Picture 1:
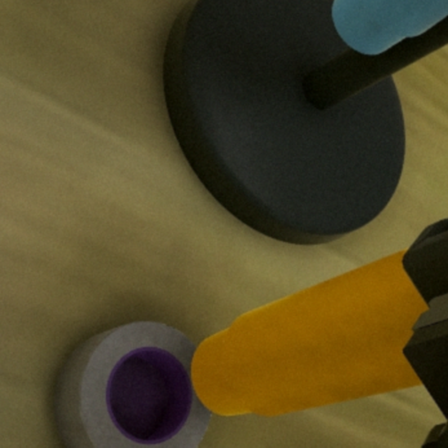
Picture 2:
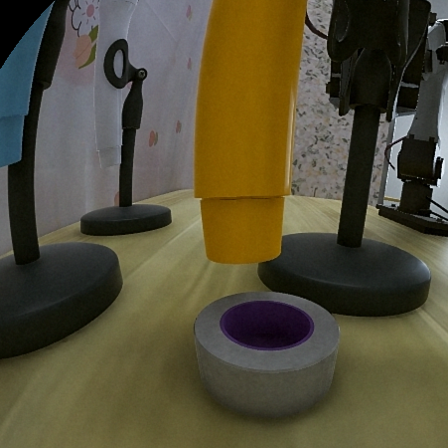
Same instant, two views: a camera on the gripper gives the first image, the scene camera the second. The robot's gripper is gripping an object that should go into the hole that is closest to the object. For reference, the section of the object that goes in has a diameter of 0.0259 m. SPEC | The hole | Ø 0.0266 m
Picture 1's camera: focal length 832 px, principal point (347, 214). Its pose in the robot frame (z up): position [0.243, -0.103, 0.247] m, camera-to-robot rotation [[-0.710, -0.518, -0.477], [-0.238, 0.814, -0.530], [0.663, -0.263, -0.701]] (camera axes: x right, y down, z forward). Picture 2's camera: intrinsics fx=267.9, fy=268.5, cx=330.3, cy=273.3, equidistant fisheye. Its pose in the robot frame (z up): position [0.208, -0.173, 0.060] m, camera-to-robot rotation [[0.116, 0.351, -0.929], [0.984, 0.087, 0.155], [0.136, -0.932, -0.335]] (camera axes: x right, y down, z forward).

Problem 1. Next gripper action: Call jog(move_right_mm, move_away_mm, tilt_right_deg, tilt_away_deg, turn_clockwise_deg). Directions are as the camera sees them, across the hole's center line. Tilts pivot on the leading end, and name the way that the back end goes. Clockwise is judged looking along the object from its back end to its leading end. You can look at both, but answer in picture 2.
jog(8.1, -13.2, 5, -4, 0)
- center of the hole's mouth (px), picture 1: (150, 394)
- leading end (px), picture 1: (222, 375)
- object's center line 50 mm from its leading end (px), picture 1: (341, 339)
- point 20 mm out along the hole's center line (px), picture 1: (185, 386)
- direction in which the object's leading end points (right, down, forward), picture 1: [-0.72, 0.31, 0.63]
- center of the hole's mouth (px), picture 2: (267, 321)
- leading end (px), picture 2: (243, 254)
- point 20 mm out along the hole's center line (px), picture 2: (270, 258)
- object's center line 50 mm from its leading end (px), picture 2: (246, 99)
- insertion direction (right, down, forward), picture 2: [-0.14, 0.93, 0.34]
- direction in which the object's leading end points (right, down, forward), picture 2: [-0.04, 0.95, 0.30]
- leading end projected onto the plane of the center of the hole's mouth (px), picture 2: (242, 301)
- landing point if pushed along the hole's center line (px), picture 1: (193, 381)

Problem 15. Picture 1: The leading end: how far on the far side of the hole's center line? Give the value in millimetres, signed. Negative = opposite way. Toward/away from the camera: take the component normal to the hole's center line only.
15.4

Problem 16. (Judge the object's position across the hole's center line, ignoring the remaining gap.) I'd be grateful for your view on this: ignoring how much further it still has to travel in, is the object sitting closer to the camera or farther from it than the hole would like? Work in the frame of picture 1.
farther

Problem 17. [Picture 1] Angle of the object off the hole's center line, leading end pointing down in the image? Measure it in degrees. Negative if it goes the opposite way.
3
